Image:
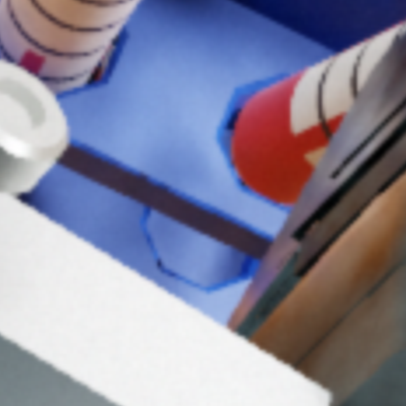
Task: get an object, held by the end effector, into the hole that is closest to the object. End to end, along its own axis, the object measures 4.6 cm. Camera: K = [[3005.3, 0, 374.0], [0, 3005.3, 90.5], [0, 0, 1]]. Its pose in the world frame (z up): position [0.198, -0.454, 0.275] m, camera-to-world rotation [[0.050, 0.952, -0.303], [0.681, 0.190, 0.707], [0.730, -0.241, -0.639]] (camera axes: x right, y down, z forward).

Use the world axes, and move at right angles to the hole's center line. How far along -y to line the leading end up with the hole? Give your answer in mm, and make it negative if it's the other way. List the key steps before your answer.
Move right ≈ 4.1 mm, along [0.08, 0.88, 0.46]
Move down in the image ≈ -4.8 mm, along [1.00, -0.10, 0.02]
y: 4.1 × 0.88 + -4.8 × -0.1 = 4.1 mm
Final answer: -4.1

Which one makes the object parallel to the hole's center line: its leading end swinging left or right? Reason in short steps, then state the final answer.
Leading end at (270, 153)
10 mm back along its center line: (333, 125)
If it were straight, that would be at (313, 105)
The difference has a component of 21.7 px right
At about 13.42 px/mm, that's 21.7 / 13.42 = 1.6 mm
Its tail end leans asin(1.6 / 10) = 9° that way, so its leading end points left
Final answer: Right

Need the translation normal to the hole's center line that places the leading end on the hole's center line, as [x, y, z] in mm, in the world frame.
[-4.5, 4.1, 1.8]

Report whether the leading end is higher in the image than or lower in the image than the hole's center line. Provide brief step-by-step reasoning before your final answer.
Leading end at (270, 153), hole at (286, 142)
Gap along the axis ≈ 9.0 mm
Pushed straight in, it lands at (235, 194)
Its miss has a component of 57.9 px down in the image
Scale that way ≈ 12.08 px/mm
Offset = 57.9 / 12.08 = 4.8 mm
Final answer: Lower

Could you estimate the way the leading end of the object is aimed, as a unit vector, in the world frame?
[-0.08, 0.32, -0.95]

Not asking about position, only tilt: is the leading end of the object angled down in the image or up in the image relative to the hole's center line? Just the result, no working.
Up

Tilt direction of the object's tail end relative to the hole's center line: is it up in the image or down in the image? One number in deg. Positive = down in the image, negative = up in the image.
+7

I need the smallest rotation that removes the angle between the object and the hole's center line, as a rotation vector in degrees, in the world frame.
[9, -7, -3]

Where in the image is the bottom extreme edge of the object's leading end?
(267, 204)

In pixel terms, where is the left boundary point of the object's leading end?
(223, 145)

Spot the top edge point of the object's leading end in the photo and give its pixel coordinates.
(274, 103)

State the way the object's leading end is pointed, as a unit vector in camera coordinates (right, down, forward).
[-0.48, 0.22, 0.85]

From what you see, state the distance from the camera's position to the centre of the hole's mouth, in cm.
23.4 cm

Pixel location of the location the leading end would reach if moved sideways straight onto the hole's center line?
(323, 100)

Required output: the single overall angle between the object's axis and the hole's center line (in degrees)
12°
